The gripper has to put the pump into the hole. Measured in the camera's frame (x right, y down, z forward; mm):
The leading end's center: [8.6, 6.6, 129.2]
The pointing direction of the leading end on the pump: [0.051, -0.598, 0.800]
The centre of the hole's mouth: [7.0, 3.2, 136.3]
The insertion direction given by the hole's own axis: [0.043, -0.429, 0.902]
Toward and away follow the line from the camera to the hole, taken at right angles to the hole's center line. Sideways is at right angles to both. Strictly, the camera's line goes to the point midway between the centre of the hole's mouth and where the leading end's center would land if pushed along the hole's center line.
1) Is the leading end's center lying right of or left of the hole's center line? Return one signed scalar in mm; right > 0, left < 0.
+2

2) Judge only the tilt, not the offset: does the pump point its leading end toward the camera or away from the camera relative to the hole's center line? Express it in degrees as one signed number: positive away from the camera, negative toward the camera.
-11.3

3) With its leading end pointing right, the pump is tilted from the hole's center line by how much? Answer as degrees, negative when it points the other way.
+1.0
